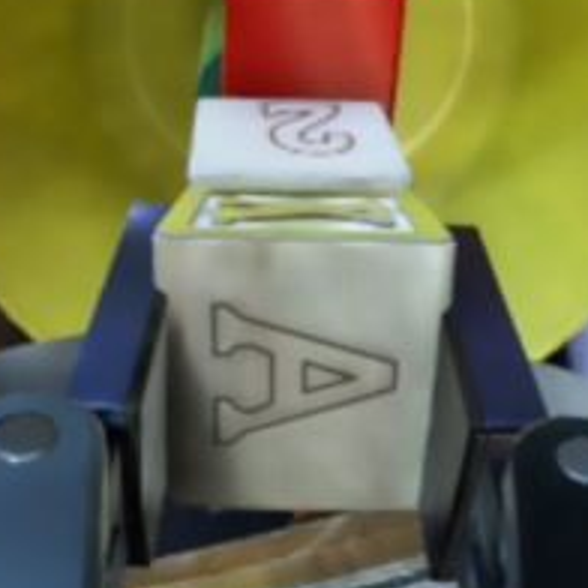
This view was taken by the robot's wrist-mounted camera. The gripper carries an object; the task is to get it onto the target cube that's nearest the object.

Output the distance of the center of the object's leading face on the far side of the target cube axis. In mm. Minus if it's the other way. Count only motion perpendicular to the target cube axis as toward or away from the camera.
0.4

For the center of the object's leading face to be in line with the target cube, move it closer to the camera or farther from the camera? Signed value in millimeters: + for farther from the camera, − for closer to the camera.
-0.4

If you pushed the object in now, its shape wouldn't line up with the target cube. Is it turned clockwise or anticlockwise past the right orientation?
It's turned anticlockwise past it.

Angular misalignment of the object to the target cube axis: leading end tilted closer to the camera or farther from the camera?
farther

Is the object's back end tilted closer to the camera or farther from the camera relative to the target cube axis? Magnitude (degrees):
closer, 17 degrees

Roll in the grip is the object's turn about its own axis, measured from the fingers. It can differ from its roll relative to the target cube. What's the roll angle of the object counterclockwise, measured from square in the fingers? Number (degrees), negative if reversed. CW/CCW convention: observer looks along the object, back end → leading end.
3
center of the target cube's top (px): (295, 271)
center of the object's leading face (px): (298, 298)
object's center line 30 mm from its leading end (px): (301, 388)
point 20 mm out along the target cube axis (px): (306, 360)
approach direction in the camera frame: [-0.06, -0.51, 0.86]
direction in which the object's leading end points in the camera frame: [-0.01, -0.24, 0.97]
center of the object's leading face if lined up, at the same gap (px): (298, 296)
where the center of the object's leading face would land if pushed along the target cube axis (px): (295, 273)
